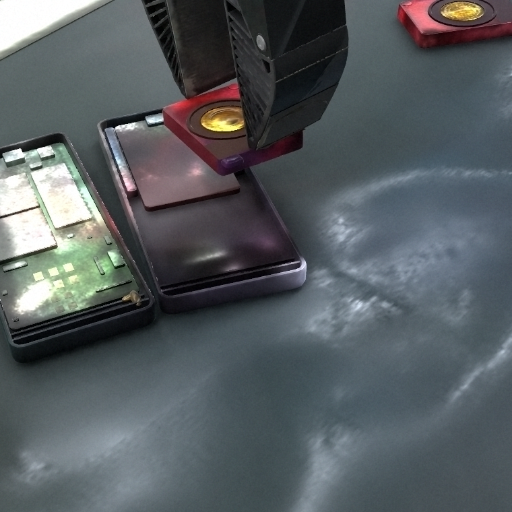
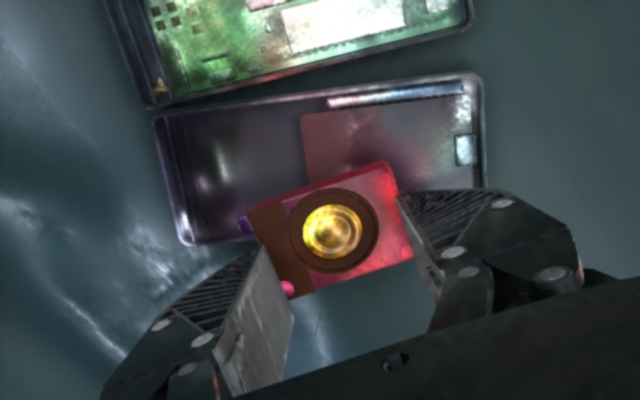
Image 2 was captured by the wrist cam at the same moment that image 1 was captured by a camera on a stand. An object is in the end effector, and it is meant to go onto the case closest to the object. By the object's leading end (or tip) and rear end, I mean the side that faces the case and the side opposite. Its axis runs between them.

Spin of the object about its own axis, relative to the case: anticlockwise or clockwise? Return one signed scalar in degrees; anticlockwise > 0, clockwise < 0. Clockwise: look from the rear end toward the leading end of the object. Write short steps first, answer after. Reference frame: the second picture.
Across its leading end, its midline runs from (265,250) to (401,204)
Matched to the case, that would run from (261,237) to (404,217)
So it's rolled about 12° anticlockwise
=> 12
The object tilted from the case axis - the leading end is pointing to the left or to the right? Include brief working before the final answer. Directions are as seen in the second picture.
Leading end at (332,227)
10 mm back along its center line: (334,238)
If it were straight, that would be at (331,240)
The difference has a component of 2.5 px to the right
At about 3.23 px/mm, that's 2.5 / 3.23 = 0.8 mm
Its rear end leans asin(0.8 / 10) = 5° that way, so its leading end points to the left
=> left
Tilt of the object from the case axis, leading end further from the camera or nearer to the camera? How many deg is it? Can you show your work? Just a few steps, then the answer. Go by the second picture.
Leading end at (332,227)
10 mm back along its center line: (334,238)
If it were straight, that would be at (331,240)
The difference has a component of 1.5 px nearer to the camera
At about 2.96 px/mm, that's 1.5 / 2.96 = 0.5 mm
Its rear end leans asin(0.5 / 10) = 3° that way, so its leading end points further from the camera
=> further, 3°
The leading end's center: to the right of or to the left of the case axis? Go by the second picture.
right
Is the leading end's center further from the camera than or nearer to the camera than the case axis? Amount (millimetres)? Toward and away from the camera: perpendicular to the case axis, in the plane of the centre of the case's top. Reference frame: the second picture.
further, 15.0 mm
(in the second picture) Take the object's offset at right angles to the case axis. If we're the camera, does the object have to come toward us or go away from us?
toward us
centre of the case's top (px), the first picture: (190,186)
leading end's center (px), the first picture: (230,135)
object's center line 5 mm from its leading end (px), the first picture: (230,123)
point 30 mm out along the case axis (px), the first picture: (187,116)
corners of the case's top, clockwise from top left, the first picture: (94,120), (213,96), (311,269), (160,302)
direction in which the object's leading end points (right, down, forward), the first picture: [0.15, 0.75, 0.64]
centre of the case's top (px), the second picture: (319,166)
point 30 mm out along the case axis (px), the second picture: (312,194)
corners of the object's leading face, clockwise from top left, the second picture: (247,205), (386,157), (415,248), (283,292)
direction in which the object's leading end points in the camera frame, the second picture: [-0.02, -0.30, 0.95]
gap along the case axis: 16.2 mm
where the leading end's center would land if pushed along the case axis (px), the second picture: (334,210)
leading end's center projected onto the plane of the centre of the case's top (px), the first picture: (231,172)
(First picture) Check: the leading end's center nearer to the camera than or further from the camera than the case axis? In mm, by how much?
further, 7.4 mm
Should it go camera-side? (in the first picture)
Yes.
